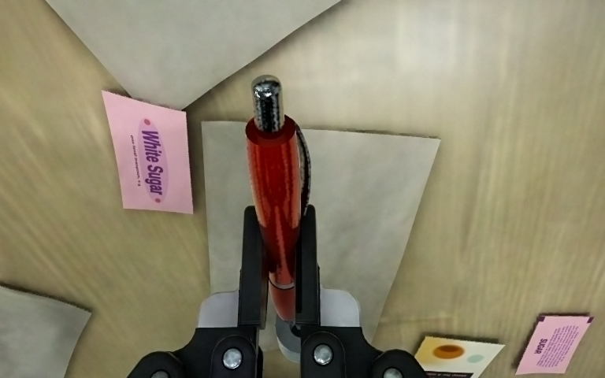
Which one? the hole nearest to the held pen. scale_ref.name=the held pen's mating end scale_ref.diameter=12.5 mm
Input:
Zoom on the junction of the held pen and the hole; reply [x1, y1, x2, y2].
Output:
[250, 278, 350, 378]
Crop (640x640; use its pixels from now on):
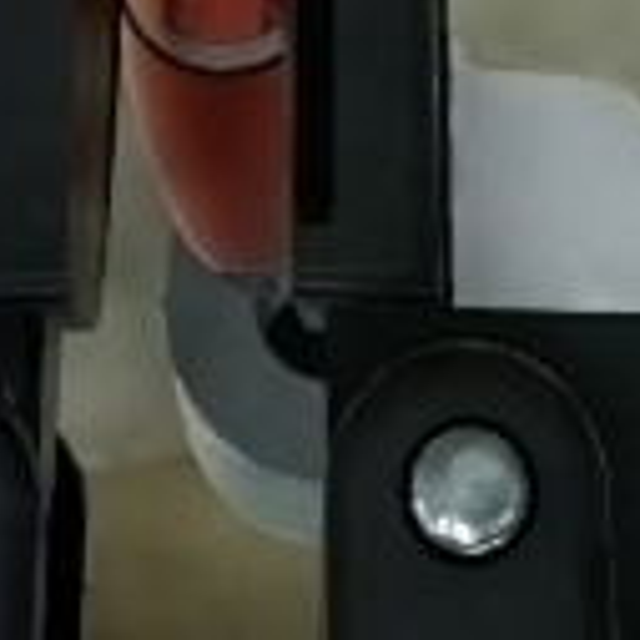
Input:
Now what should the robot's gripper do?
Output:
Tilt the held pen's back end 6 degrees toward the bottom of the picture, pivoting on its leading end. Move the held pen 6 mm to the right and 1 mm toward the top of the picture. Then slide it straight in.
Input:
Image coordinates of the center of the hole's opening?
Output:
(335, 294)
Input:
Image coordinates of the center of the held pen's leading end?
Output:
(255, 270)
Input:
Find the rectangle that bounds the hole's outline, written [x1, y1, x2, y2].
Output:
[252, 209, 419, 382]
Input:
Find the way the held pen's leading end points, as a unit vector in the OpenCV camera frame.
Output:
[0.01, 0.61, 0.79]
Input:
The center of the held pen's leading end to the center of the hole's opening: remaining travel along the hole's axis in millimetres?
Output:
Unclear from nearly end-on: roughly 0 to 17 mm. A side view would settle it.
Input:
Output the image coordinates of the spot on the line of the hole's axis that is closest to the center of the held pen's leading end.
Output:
(337, 260)
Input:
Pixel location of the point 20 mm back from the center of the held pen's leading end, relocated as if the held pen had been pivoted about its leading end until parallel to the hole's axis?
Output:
(249, 206)
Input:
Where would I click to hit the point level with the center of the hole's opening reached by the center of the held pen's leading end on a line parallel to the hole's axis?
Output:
(257, 305)
